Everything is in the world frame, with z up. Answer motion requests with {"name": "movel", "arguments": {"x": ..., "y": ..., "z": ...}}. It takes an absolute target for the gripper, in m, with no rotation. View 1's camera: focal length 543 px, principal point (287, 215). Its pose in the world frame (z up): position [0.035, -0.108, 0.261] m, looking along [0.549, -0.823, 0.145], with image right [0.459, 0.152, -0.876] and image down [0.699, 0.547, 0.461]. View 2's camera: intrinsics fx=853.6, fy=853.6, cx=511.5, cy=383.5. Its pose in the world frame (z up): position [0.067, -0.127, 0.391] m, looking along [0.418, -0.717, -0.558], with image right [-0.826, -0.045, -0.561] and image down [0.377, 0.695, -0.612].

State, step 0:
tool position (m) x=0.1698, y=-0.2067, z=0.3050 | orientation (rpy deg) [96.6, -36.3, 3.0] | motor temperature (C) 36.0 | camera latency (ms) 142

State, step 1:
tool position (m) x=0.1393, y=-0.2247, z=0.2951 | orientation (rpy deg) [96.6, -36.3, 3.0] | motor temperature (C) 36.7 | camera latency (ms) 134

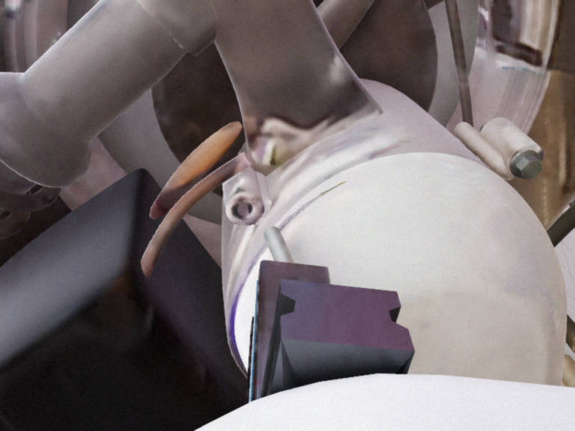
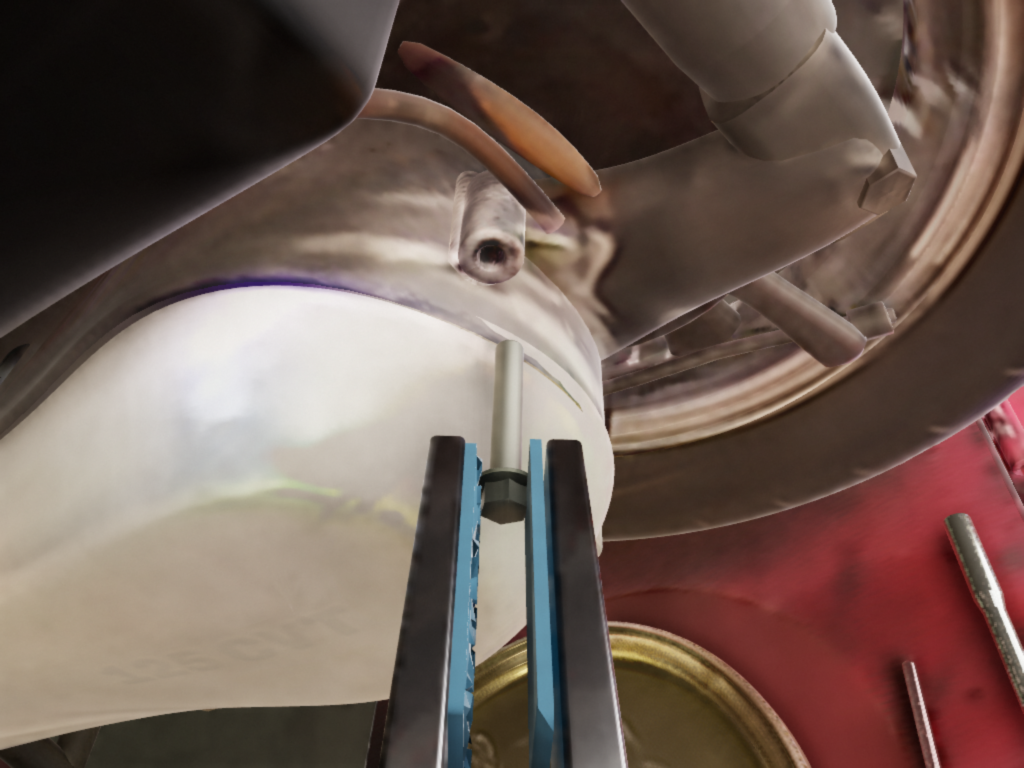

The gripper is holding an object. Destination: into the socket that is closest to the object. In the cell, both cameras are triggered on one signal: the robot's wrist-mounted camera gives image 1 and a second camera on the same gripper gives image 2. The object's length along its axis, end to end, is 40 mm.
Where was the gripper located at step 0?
x=0.1698, y=-0.2067, z=0.3050
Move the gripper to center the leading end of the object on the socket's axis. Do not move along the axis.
{"name": "movel", "arguments": {"x": 0.1398, "y": -0.2247, "z": 0.3037}}
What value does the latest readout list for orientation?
[96.6, -36.3, 3.0]
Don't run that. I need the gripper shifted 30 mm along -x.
{"name": "movel", "arguments": {"x": 0.1093, "y": -0.2247, "z": 0.2951}}
